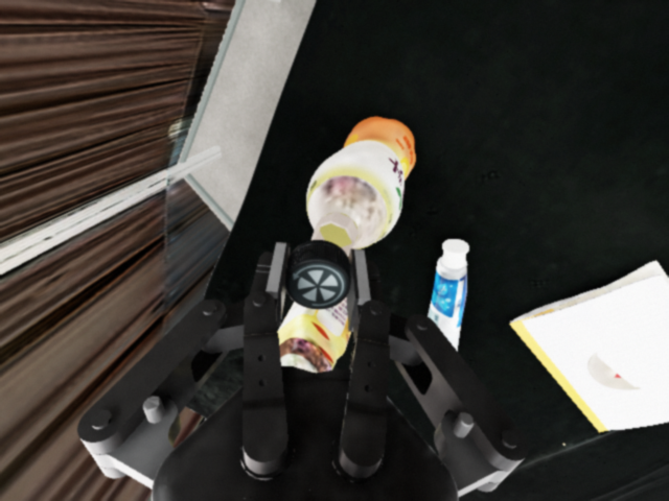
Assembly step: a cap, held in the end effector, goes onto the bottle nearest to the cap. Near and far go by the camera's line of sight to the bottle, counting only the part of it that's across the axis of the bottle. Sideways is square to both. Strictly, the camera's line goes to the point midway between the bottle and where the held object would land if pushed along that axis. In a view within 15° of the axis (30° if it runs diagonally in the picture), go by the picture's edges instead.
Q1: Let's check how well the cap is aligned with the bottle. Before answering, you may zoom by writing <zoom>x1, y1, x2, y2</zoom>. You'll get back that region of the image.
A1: <zoom>270, 180, 400, 310</zoom>
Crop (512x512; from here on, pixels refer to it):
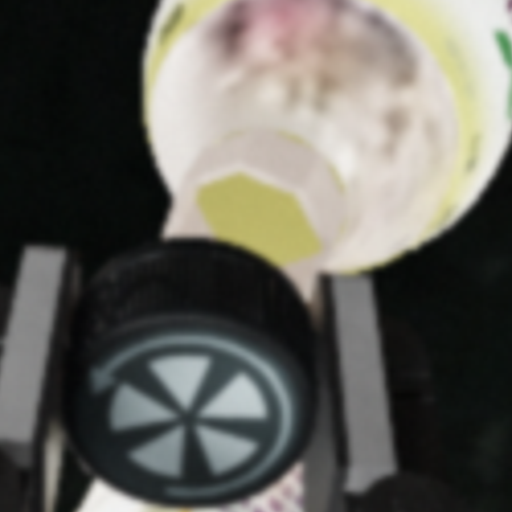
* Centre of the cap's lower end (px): (192, 339)
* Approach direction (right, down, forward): [0.26, -0.50, 0.83]
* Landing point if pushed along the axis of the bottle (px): (249, 235)
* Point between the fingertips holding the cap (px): (191, 345)
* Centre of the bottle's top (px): (246, 243)
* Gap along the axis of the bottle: 28 mm
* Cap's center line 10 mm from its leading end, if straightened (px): (168, 383)
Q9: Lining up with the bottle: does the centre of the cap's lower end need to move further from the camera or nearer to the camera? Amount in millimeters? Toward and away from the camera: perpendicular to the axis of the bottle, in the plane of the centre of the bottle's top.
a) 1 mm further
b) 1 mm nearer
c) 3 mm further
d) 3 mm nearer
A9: a
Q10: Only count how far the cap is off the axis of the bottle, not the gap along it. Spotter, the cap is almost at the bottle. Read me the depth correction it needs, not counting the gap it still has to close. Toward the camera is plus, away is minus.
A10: -1 mm
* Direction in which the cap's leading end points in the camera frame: [-0.01, -0.55, 0.84]
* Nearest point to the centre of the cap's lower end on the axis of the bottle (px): (188, 347)
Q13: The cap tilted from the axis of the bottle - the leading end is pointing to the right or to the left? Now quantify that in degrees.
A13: Left, 15 deg
